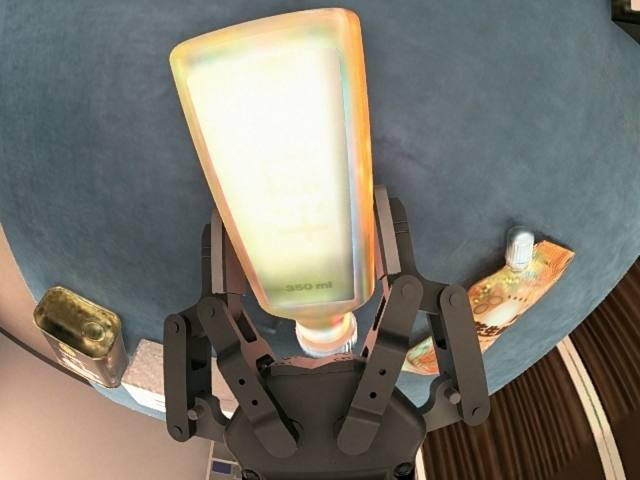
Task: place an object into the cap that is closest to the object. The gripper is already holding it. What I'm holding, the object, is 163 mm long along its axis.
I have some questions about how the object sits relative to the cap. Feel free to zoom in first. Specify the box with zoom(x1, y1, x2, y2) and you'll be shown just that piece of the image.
zoom(200, 170, 470, 440)
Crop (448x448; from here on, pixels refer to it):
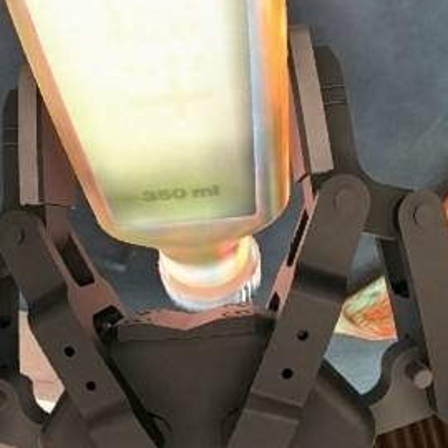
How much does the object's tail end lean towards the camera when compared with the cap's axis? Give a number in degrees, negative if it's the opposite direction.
+2.7
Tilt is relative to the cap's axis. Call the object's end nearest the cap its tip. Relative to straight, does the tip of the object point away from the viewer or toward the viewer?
away
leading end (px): (206,251)
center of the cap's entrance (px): (208,257)
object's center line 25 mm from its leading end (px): (197,212)
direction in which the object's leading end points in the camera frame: [0.13, 0.76, 0.63]
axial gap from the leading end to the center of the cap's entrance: 4.3 mm
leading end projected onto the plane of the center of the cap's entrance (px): (207,257)
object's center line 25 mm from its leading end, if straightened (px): (197,209)
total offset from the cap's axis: 0.4 mm
